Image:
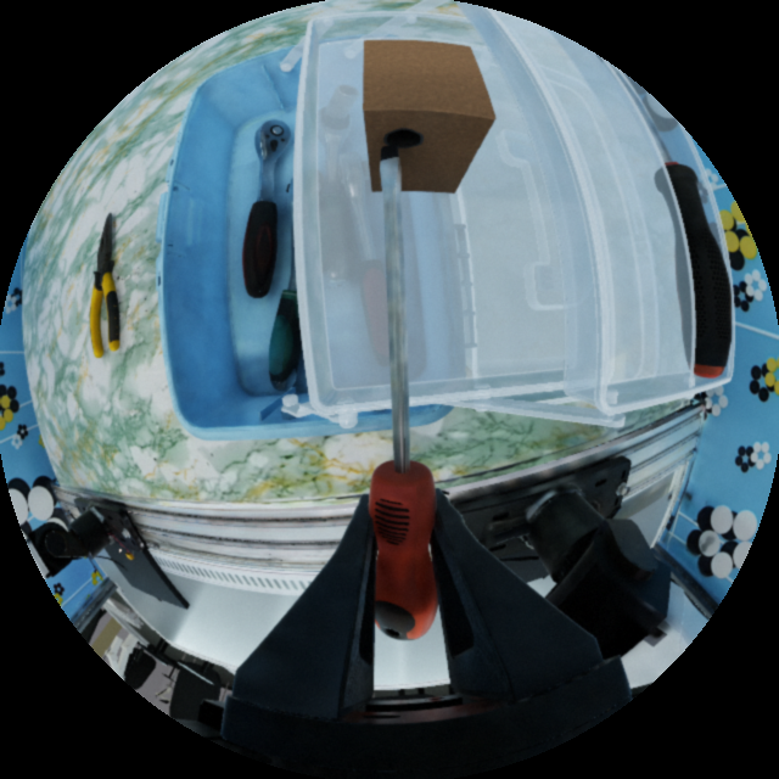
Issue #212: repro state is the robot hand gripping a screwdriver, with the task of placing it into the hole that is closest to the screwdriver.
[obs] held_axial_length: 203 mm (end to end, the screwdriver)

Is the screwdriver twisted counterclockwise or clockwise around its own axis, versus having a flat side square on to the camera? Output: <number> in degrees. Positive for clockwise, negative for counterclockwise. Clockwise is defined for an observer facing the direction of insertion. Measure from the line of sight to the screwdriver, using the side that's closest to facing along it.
-22
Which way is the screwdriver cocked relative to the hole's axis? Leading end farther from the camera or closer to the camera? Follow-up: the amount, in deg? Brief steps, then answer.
If it were straight, the screwdriver would be seen about 51° from end-on
It's seen about 52° from end-on
Its back end leans 52 - 51 = 1° farther from the camera, so its leading end points closer to the camera
=> 1 degree closer
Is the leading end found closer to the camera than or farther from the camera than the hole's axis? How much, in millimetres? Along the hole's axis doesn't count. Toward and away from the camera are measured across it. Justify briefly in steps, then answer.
Leading end at (389, 145), hole at (403, 139)
Gap along the axis ≈ 2.7 mm
Pushed straight in, it lands at (388, 139)
Its miss has a component of 0.0 px farther from the camera
Scale that way ≈ 1.84 px/mm
Offset = 0.0 / 1.84 = 0.0 mm
=> 0.0 mm
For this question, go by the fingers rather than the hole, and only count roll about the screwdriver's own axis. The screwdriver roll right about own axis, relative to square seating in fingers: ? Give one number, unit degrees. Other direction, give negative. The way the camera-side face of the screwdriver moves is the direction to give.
-25
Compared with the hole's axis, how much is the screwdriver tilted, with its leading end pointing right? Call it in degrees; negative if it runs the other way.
0
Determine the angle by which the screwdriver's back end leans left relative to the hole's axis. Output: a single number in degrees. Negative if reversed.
0
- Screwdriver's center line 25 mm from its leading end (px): (393, 212)
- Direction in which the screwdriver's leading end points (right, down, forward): [-0.04, -0.97, -0.23]
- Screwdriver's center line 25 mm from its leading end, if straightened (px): (392, 212)
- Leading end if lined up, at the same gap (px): (404, 145)
